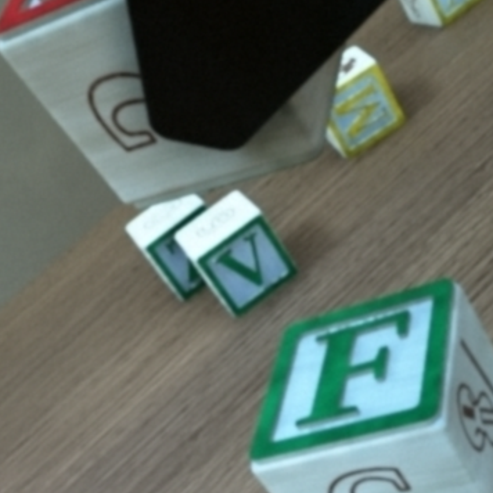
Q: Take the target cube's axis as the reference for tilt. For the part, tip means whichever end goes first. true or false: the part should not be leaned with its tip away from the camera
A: true

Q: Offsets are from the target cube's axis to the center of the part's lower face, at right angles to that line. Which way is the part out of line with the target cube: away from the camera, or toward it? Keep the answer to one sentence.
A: It is out of line away from the camera.

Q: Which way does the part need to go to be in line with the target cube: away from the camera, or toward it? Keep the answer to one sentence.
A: It needs to go toward the camera.

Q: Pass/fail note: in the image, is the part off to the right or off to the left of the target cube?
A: Off to the right

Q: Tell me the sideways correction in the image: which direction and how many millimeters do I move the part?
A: Left, 6 mm

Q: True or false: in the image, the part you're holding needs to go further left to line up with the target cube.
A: True

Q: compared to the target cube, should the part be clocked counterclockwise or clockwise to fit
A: counterclockwise
